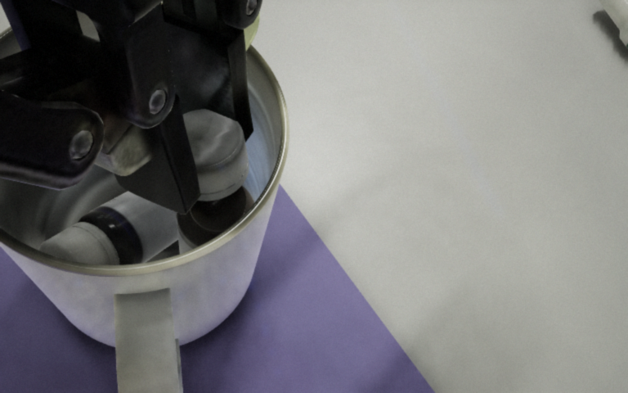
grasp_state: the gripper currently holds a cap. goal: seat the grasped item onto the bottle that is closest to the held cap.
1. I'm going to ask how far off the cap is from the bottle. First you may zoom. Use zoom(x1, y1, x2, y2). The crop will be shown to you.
zoom(130, 100, 280, 250)
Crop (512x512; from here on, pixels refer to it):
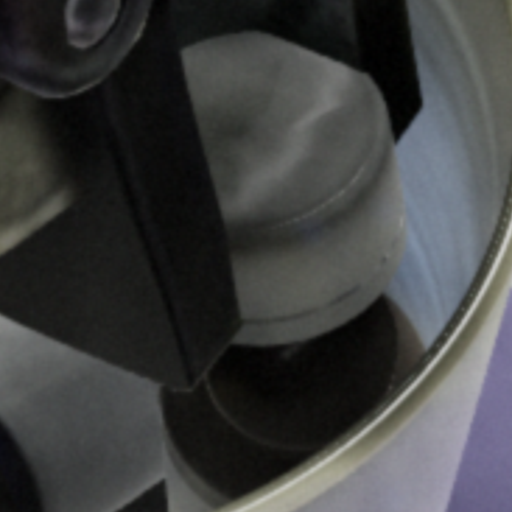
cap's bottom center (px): (274, 238)
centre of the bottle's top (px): (301, 340)
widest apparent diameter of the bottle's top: 195 px
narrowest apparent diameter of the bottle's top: 172 px
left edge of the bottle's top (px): (202, 335)
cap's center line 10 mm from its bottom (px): (255, 158)
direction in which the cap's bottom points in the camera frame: [-0.01, 0.57, 0.82]
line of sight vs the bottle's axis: 25.2°
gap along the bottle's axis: 8 mm
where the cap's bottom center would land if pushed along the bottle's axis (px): (272, 284)

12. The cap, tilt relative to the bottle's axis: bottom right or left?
right

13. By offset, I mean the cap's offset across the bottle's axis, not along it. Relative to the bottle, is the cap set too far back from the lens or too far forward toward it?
Too far back from the lens, 5 mm.

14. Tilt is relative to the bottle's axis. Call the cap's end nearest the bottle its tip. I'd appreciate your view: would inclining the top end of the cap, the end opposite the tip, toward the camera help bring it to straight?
Yes
